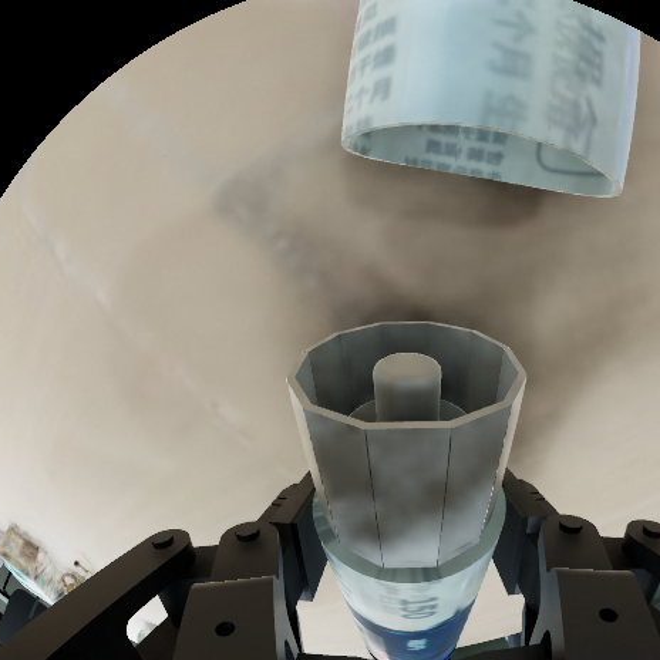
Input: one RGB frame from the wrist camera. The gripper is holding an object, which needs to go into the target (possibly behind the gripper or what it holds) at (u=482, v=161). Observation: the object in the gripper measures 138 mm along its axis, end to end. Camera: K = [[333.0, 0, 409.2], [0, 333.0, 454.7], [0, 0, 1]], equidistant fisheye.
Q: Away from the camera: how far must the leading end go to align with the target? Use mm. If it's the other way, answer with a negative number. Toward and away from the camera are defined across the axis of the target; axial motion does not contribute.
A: 10.5

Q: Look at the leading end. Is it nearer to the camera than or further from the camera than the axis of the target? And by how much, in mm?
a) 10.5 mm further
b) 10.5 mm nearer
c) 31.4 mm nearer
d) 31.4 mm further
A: b

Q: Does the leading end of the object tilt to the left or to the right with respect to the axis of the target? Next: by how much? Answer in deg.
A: Left, 6°

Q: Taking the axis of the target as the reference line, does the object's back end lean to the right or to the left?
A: Right

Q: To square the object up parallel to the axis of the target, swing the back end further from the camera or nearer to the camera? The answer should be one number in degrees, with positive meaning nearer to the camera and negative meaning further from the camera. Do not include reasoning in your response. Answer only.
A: 1
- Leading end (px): (406, 358)
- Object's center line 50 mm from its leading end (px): (409, 530)
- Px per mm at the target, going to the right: 6.0
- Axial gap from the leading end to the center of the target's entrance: 36.1 mm
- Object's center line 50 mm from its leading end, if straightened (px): (389, 531)
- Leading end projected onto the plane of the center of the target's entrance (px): (431, 141)
